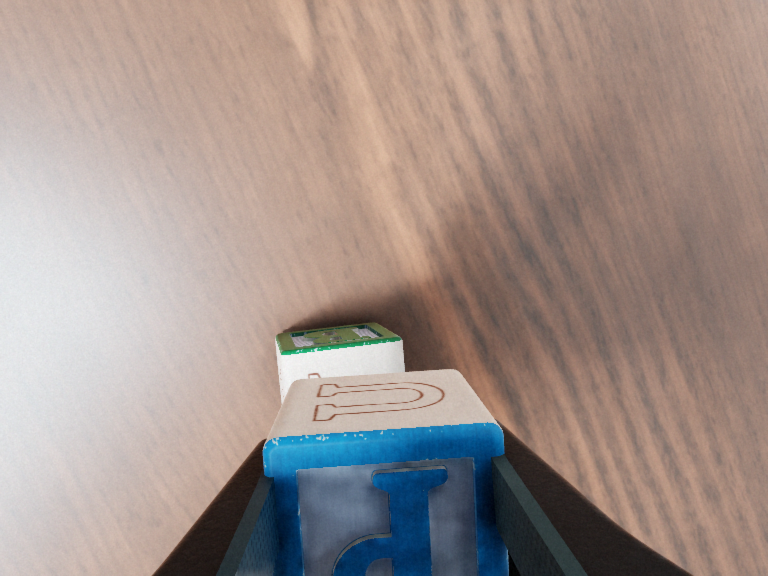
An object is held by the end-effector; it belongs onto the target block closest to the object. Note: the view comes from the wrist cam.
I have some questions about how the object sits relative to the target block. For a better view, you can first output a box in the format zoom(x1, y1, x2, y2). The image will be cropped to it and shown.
zoom(150, 206, 520, 576)
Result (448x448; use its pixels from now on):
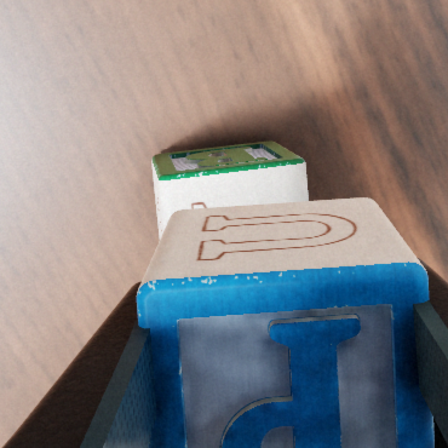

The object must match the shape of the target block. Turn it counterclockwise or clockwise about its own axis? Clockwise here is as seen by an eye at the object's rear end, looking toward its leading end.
Counterclockwise

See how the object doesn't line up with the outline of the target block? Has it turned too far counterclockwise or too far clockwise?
clockwise

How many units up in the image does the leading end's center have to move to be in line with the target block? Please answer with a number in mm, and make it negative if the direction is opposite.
-1.7

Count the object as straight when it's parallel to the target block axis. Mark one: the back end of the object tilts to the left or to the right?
left

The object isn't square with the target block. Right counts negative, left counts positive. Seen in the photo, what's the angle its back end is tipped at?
11°

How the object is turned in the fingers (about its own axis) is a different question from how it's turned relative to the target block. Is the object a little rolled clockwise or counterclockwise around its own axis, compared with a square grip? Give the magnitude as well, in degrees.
Clockwise, 1°
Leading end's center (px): (279, 302)
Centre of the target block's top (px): (241, 241)
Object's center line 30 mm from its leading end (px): (290, 412)
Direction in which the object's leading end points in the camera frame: [-0.05, -0.10, 0.99]
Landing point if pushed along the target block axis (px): (234, 233)
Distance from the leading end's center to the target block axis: 2.2 mm
